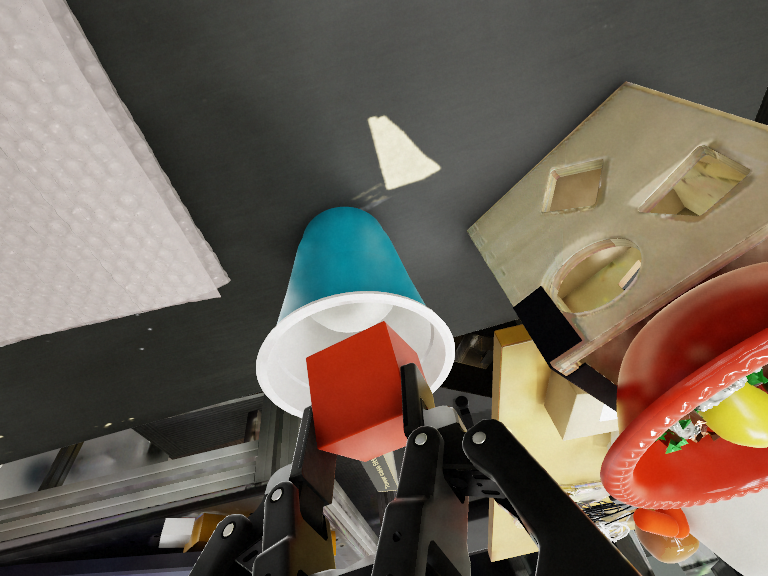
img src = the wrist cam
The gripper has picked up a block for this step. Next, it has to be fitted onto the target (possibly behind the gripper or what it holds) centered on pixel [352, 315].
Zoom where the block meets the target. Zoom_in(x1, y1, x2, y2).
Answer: zoom_in(260, 230, 500, 470)
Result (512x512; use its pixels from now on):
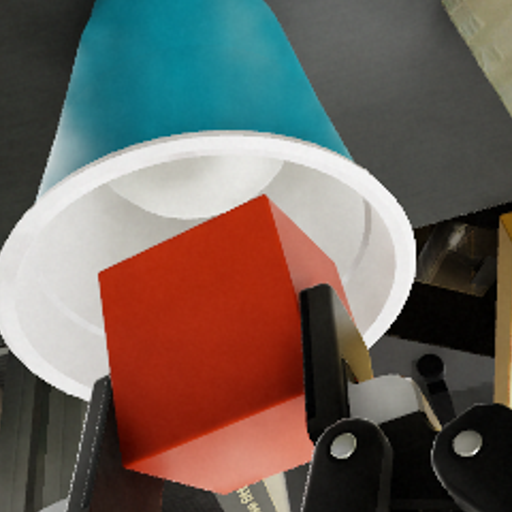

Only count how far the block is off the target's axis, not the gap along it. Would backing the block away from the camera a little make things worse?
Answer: No

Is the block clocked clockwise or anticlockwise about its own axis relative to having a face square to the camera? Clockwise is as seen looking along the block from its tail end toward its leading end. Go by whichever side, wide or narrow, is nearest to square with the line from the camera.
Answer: Anticlockwise

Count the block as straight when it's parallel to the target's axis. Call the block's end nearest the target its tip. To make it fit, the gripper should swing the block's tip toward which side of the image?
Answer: Right

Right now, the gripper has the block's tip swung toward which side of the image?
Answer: Left

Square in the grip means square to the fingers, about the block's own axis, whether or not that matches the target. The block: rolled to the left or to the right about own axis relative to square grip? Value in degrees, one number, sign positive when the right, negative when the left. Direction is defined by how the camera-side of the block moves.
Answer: -1

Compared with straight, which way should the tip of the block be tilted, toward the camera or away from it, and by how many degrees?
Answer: Away from the camera, 12°

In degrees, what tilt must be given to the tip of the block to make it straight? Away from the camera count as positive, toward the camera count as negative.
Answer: +12°

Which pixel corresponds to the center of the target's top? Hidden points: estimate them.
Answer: (197, 182)

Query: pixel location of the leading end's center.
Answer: (223, 266)

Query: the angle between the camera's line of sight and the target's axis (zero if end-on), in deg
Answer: 43

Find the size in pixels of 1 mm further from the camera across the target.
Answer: 2.6

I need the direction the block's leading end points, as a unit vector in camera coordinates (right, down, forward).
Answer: [-0.24, -0.76, 0.60]

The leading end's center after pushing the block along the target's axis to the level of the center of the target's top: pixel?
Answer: (209, 168)

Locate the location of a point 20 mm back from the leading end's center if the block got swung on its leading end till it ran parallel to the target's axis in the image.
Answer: (232, 334)

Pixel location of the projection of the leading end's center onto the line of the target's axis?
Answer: (209, 281)
